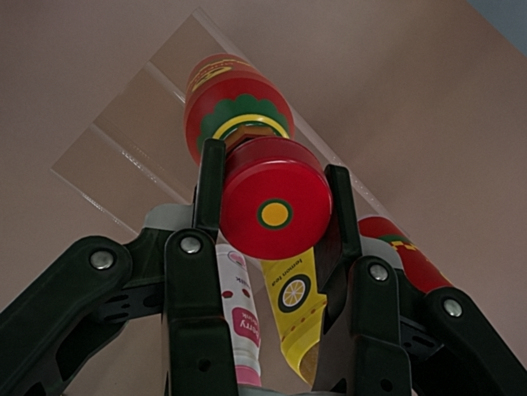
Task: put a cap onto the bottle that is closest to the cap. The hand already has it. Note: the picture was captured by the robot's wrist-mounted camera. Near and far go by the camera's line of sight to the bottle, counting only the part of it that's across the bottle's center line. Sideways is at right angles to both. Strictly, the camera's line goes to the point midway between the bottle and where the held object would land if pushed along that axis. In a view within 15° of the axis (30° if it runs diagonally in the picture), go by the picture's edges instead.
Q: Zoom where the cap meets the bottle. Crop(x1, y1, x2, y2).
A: crop(170, 80, 370, 280)
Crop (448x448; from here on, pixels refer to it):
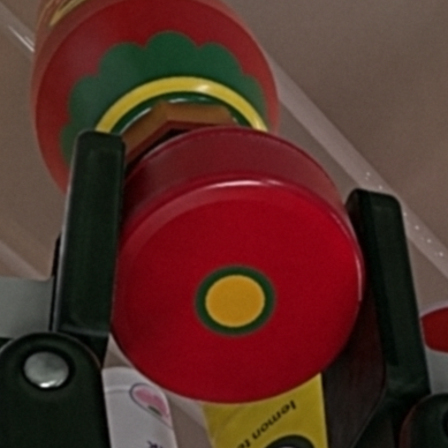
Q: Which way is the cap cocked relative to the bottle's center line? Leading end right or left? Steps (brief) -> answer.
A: Leading end at x=225, y=237
10 mm back along its center line: x=230, y=269
If it were straight, that would be at x=237, y=264
The difference has a component of 8.6 px left
At about 7.14 px/mm, that's 8.6 / 7.14 = 1.2 mm
Its back end leans asin(1.2 / 10) = 7° that way, so its leading end points right
=> right
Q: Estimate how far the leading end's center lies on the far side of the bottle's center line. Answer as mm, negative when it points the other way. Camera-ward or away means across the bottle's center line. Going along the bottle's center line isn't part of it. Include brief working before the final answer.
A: Leading end at x=225, y=237, bottle at x=193, y=203
Gap along the axis ≈ 22.0 mm
Pushed straight on, it lands at x=203, y=190
Its miss has a component of 7.9 px to the near side
Scale that way ≈ 5.48 px/mm
Offset = 7.9 / 5.48 = 1.4 mm
=> -1.4
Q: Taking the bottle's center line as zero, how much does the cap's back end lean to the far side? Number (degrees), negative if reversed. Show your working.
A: If it were straight, the cap would be seen about 24° from end-on
It's seen about 26° from end-on
Its back end leans 26 - 24 = 2° to the far side, so its leading end points to the near side
=> 2
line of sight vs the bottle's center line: 21°
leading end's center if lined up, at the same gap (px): x=213, y=252
